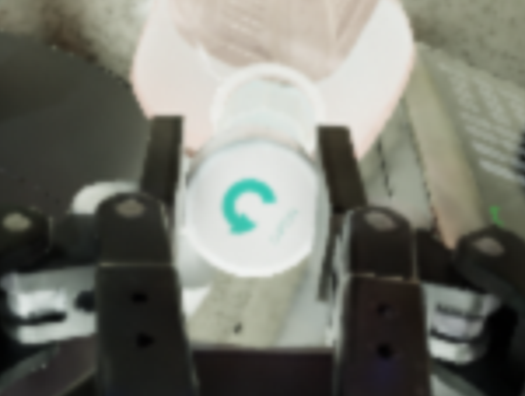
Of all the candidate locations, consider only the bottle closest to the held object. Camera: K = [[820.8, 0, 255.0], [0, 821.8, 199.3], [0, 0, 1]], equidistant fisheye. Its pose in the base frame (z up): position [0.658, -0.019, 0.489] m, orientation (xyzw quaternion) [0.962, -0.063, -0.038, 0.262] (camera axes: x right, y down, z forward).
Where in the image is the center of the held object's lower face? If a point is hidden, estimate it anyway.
(251, 188)
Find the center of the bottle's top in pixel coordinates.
(261, 150)
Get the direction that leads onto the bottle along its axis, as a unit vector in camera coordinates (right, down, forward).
[0.04, -0.51, 0.86]
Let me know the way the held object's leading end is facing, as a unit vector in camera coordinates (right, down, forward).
[-0.04, -0.20, 0.98]
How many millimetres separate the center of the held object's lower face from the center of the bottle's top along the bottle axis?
25 mm
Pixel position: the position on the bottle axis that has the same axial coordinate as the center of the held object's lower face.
(257, 200)
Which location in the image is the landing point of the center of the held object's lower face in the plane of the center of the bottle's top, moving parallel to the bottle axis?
(256, 139)
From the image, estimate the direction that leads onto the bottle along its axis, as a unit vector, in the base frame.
[0.00, 0.00, -1.00]
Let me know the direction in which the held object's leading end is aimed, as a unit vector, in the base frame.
[-0.13, -0.31, -0.94]
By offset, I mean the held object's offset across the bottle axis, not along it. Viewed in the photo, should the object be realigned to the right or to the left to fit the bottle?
Right
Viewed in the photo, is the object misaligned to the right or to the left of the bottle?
Left
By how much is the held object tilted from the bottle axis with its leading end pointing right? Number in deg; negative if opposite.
-3.3
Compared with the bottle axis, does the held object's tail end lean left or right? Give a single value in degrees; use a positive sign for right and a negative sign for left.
3.3
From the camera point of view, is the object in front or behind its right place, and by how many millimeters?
In front, 3 mm
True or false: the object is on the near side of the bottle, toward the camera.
True
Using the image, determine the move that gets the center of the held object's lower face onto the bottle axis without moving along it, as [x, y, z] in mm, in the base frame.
[1.0, -3.2, 0.0]
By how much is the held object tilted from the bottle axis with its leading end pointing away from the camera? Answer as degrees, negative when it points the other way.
19.4
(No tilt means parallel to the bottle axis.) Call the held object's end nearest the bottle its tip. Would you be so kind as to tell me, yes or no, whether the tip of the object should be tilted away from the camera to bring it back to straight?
No
